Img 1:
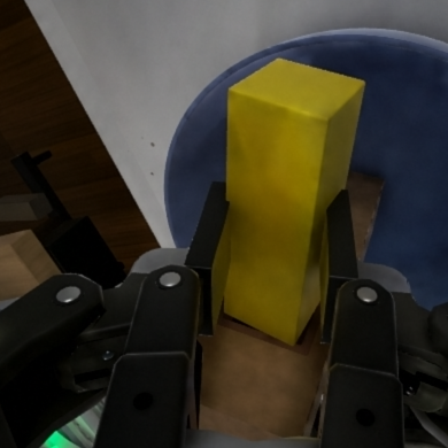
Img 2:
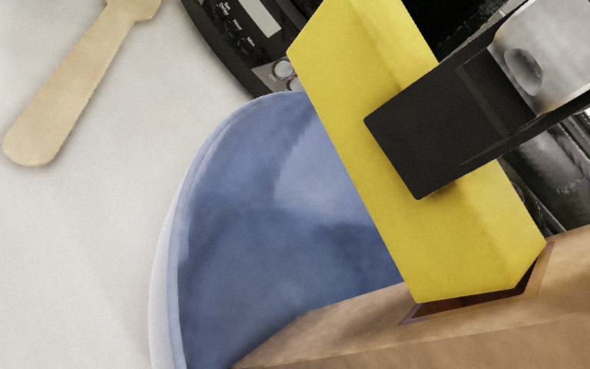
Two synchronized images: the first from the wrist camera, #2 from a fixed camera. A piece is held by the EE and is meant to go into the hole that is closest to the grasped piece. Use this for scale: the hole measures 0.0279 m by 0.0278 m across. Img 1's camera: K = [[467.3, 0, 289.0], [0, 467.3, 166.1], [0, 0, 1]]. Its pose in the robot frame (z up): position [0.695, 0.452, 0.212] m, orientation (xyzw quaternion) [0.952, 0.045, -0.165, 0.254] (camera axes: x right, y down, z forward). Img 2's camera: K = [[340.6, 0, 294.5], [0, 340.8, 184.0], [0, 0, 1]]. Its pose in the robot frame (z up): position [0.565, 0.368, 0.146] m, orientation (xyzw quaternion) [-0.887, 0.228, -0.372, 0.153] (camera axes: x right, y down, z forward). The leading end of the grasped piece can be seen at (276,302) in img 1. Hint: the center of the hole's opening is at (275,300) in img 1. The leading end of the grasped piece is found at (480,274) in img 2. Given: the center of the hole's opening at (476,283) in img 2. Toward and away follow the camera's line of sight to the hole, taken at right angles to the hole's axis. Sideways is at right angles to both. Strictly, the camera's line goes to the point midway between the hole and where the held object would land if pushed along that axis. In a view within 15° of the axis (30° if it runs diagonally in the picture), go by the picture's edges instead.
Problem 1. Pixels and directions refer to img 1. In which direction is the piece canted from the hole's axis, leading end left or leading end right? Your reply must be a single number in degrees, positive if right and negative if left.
0

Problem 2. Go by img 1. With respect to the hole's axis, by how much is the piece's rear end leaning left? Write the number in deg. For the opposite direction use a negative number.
0

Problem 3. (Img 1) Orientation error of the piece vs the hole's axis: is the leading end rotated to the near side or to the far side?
far side

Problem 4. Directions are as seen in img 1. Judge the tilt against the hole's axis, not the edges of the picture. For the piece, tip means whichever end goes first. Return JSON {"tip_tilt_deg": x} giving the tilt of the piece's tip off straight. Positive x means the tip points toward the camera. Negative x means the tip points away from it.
{"tip_tilt_deg": -2}

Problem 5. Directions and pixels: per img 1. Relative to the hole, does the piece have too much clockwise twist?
Yes.

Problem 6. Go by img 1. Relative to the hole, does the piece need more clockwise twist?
No.

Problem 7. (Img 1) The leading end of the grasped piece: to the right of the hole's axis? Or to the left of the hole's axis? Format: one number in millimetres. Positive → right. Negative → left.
0

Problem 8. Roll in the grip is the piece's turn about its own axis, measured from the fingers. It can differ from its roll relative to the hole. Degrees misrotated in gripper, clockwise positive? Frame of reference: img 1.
+24°

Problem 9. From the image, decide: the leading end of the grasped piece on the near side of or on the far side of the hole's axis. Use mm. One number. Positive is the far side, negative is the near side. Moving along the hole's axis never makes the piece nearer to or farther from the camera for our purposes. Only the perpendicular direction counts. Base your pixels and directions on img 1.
-2

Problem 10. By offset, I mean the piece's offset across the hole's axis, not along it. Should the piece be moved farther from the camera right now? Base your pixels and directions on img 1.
Yes

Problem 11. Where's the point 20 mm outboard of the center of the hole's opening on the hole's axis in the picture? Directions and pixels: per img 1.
(280,258)

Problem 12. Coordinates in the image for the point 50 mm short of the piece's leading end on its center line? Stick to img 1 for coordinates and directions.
(289,183)

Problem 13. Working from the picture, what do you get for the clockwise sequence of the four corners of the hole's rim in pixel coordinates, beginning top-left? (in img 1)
(254,263), (324,285), (301,345), (221,317)

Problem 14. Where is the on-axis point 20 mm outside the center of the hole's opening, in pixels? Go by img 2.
(436,214)

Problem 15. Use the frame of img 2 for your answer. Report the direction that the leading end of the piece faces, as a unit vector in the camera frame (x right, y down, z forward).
[0.43, 0.89, -0.16]

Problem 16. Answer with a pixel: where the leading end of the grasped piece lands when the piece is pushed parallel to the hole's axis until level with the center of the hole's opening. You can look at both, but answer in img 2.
(483,280)

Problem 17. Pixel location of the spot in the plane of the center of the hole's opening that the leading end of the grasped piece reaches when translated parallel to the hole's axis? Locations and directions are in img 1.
(275,305)
